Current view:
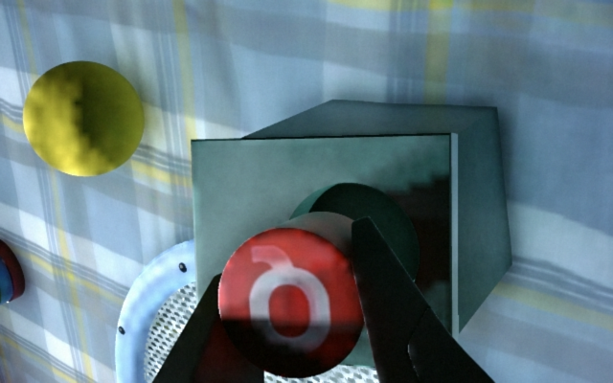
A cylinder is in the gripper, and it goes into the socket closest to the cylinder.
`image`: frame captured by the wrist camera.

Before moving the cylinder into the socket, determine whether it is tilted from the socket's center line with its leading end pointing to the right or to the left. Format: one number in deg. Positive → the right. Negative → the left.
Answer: 0

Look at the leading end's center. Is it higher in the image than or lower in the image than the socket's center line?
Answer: Lower

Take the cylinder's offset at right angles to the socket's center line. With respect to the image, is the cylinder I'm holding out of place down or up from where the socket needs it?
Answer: down

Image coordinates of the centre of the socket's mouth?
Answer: (349, 252)

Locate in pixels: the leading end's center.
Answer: (324, 273)

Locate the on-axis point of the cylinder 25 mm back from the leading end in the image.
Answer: (294, 299)

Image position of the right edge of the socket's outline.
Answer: (419, 255)

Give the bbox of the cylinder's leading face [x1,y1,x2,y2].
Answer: [265, 211, 387, 334]

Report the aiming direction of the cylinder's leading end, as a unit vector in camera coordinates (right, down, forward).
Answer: [0.27, -0.08, 0.96]

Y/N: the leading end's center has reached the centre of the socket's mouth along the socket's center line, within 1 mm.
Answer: Yes

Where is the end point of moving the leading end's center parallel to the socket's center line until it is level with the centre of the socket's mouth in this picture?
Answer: (325, 272)
